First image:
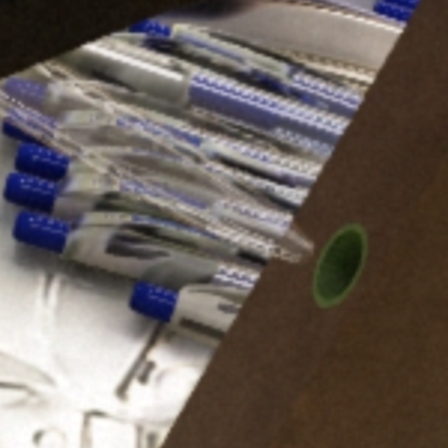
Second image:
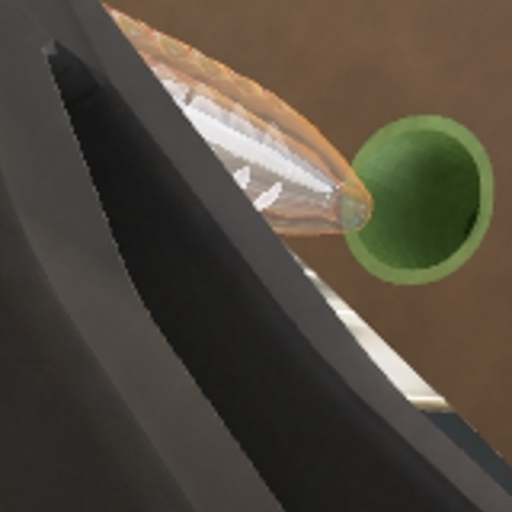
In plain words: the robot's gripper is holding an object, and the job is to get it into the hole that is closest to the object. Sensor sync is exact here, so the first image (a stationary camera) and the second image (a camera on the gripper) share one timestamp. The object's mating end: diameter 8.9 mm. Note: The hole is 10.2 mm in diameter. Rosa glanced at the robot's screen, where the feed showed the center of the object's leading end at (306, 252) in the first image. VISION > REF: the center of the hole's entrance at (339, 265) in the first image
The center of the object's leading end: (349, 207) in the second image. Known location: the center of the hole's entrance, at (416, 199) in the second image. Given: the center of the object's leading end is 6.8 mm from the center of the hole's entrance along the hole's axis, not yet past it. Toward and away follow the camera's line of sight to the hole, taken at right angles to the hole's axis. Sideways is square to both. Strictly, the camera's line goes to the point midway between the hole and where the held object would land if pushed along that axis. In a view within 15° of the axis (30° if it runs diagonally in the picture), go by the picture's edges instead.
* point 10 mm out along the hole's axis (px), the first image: (280, 237)
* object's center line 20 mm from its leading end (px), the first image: (186, 182)
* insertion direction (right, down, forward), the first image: [0.80, 0.28, 0.53]
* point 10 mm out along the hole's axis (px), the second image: (348, 168)
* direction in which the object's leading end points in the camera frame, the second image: [0.44, 0.30, 0.84]
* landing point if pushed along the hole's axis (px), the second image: (396, 227)
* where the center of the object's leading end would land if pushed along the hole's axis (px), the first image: (346, 272)
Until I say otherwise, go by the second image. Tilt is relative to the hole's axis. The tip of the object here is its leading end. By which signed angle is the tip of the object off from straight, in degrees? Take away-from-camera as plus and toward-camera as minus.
+4.5°
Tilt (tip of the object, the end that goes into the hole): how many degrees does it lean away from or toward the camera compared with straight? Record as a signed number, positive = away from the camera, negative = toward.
4.5°
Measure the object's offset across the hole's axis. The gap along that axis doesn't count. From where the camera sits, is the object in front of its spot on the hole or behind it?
behind
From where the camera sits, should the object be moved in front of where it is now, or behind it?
in front
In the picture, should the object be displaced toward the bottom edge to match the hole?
No
